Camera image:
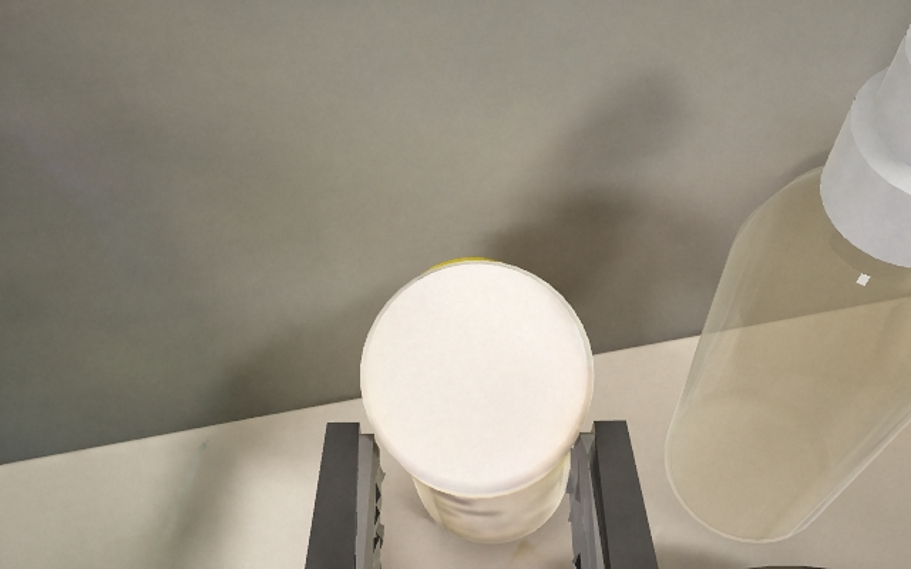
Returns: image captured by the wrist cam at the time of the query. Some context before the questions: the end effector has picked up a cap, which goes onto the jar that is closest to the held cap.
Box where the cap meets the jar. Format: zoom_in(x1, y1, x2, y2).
zoom_in(240, 119, 690, 569)
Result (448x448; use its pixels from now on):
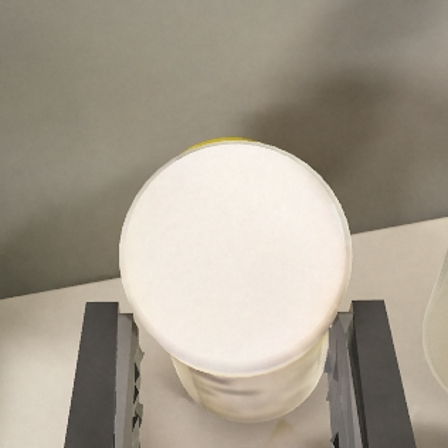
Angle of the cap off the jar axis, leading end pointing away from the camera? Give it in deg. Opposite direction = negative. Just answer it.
13
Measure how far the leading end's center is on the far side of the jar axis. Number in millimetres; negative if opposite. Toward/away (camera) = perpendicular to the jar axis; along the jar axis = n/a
-13.8
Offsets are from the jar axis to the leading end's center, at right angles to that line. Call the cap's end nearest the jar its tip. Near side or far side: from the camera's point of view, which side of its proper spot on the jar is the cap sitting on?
Near side
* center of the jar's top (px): (228, 206)
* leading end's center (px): (237, 267)
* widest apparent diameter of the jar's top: 161 px
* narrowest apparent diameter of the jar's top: 144 px
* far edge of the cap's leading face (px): (221, 164)
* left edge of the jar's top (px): (148, 218)
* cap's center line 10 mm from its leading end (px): (235, 254)
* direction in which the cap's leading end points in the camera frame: [0.05, 0.27, 0.96]
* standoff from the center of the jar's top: 7.9 mm
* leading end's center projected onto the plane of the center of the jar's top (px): (240, 287)
